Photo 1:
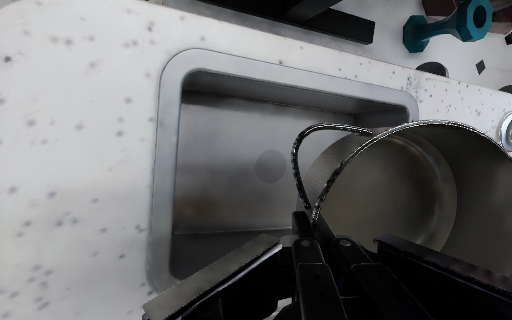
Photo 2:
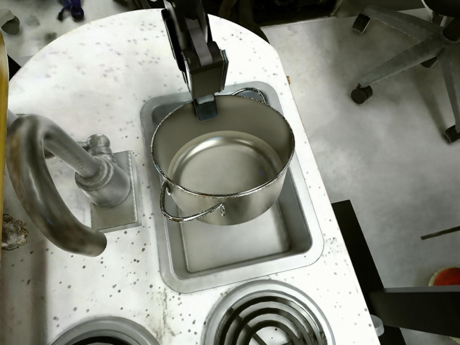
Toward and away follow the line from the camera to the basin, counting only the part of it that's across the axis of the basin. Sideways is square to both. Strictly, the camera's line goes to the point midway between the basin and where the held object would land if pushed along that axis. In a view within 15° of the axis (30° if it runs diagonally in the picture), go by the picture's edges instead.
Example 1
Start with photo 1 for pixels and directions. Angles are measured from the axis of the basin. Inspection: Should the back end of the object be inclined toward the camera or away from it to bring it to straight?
The back end should be inclined 17° away from the camera.
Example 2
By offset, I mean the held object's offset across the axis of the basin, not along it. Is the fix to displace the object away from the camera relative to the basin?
No
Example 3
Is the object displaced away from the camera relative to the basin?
Yes
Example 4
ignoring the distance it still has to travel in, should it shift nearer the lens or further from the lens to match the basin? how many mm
nearer the lens, 27 mm
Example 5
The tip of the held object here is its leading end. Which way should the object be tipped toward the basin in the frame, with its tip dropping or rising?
dropping
